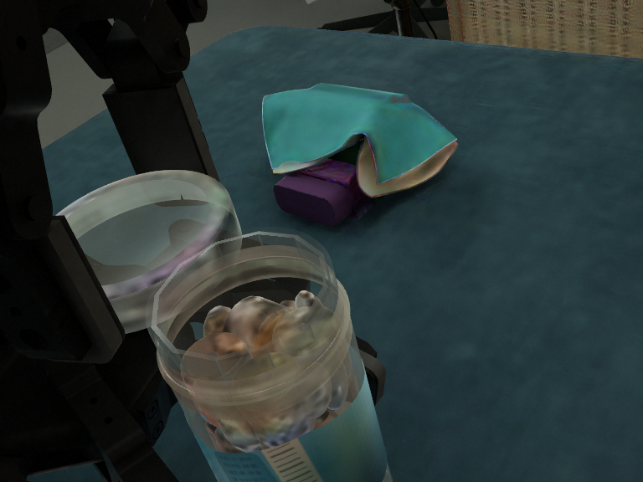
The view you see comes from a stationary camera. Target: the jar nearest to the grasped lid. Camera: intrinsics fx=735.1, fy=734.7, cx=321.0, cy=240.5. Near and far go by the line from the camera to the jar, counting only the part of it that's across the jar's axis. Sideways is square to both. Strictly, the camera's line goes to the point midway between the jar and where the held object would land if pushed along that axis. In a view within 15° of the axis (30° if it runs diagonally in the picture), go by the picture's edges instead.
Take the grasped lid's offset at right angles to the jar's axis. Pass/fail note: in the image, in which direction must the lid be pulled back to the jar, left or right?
Right
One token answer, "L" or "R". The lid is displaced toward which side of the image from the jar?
L
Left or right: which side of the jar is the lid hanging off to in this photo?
left
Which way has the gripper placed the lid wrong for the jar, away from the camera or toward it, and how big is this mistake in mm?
Away from the camera, 13.6 mm.
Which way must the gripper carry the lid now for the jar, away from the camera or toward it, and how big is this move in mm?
Toward the camera, 13.6 mm.
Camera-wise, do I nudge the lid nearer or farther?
nearer
